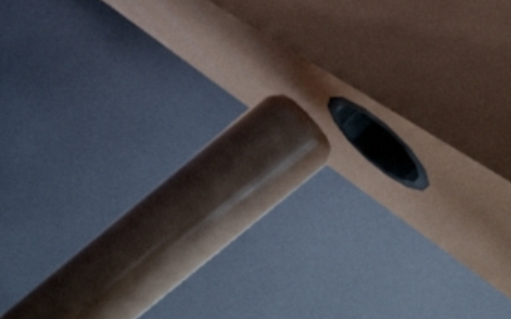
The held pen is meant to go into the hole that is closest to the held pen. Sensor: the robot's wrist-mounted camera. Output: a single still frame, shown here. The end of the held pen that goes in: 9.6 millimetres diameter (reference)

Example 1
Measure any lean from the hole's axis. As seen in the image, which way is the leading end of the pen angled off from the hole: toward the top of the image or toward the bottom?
bottom
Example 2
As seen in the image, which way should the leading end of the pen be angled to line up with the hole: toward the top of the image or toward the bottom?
top
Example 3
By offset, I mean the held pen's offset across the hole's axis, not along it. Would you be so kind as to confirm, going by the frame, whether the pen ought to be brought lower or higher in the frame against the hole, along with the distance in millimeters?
Lower, 6.4 mm
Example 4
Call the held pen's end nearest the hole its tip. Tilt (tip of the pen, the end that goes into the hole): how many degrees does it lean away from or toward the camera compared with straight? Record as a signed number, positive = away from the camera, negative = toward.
-2°
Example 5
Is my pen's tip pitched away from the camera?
No.
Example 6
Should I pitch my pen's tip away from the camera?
Yes.
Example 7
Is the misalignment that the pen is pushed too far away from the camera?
Yes
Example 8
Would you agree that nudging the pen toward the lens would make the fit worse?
No
